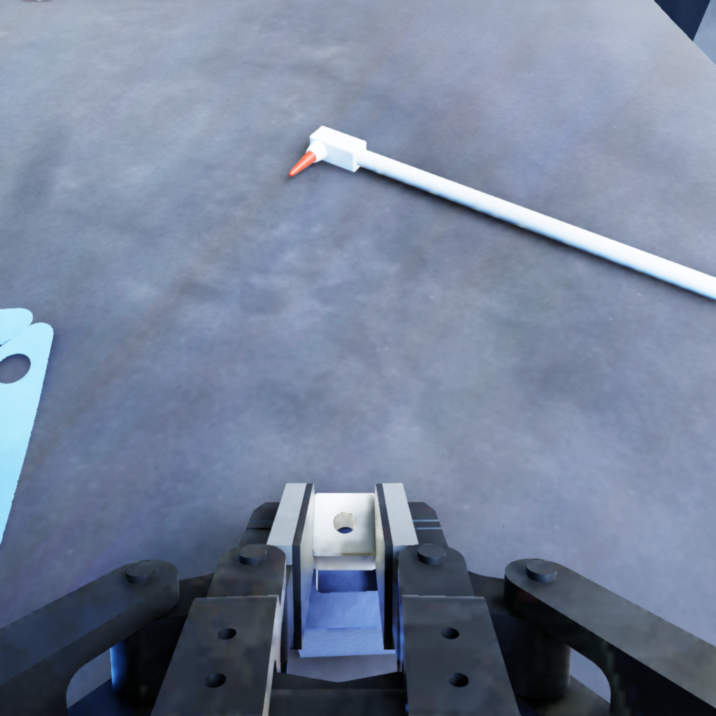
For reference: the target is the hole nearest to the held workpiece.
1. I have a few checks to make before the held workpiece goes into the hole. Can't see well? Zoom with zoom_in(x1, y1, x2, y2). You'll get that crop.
zoom_in(260, 470, 410, 620)
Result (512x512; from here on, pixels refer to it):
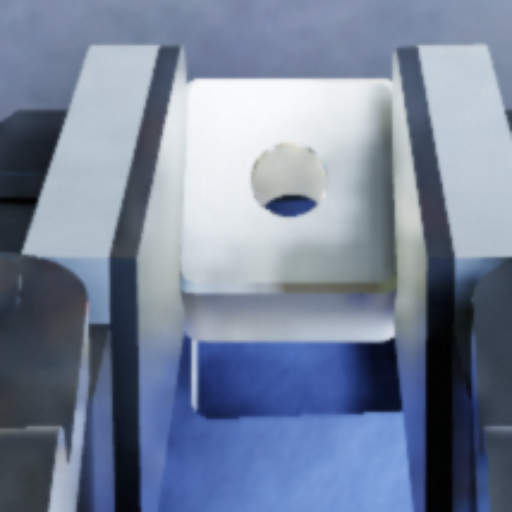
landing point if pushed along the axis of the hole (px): (293, 269)

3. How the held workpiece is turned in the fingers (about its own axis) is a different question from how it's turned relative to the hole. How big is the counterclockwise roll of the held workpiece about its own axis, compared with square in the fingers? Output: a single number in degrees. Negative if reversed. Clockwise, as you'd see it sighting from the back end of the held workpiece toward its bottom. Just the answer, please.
-0.5
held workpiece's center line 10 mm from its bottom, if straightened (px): (290, 187)

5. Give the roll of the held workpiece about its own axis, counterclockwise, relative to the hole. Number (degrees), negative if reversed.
-2.3

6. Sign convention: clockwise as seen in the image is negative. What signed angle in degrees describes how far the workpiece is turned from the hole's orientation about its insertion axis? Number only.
-2.3
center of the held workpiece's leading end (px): (292, 237)
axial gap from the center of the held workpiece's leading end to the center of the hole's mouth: 6.8 mm

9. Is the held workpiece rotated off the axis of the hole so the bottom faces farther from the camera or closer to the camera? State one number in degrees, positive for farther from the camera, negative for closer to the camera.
1.1

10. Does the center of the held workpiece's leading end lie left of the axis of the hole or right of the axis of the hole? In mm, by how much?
left, 0.5 mm

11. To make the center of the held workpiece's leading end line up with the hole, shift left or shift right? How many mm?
right, 0.5 mm
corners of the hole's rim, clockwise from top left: (192, 204), (403, 197), (416, 411), (191, 419)
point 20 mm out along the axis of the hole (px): (297, 207)
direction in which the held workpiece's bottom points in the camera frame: [0.00, 0.60, 0.80]
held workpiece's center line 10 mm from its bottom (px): (289, 189)
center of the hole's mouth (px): (300, 304)

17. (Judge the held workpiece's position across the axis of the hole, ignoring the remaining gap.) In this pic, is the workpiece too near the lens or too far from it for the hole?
Too far
